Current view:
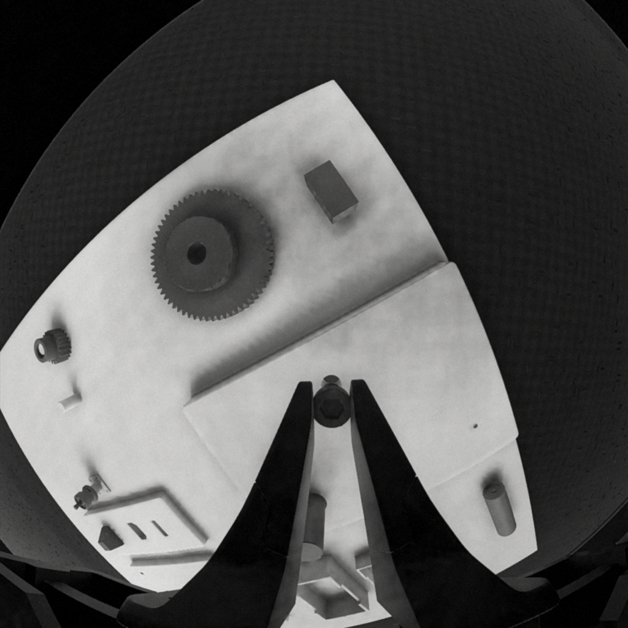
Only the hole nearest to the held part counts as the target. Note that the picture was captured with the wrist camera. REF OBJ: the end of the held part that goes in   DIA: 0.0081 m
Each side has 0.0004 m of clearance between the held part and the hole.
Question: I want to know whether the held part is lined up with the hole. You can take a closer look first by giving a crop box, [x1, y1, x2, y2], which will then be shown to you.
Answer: [290, 360, 390, 460]
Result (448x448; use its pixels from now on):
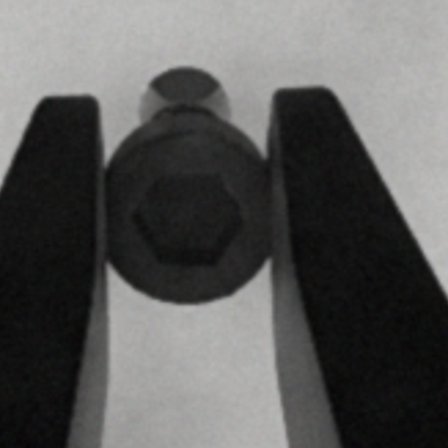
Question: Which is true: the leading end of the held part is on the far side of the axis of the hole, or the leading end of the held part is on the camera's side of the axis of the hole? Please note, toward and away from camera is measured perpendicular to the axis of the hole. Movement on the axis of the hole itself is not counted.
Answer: camera's side
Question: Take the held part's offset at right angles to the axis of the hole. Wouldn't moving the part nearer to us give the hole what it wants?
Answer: No
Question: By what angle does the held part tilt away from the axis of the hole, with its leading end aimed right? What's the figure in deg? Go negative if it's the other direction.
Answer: -0.5
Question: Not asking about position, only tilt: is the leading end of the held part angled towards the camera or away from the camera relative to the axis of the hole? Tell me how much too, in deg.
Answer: away, 11.9°
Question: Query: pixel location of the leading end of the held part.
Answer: (184, 147)
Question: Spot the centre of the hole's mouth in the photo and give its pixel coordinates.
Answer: (184, 109)
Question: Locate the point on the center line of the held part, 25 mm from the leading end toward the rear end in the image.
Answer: (187, 209)
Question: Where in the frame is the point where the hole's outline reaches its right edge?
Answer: (229, 109)
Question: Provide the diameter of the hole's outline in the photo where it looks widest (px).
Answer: 89 px
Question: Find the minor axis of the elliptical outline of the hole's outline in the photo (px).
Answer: 83 px
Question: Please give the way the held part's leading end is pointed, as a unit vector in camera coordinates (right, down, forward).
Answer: [0.05, 0.08, 1.00]
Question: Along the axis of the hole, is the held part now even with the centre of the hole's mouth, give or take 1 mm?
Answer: no
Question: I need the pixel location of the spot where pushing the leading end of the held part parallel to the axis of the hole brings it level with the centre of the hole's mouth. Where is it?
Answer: (185, 89)
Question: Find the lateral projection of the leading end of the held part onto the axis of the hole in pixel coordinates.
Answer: (184, 170)
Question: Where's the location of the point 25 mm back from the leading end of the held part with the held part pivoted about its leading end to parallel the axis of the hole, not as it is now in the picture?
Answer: (183, 276)
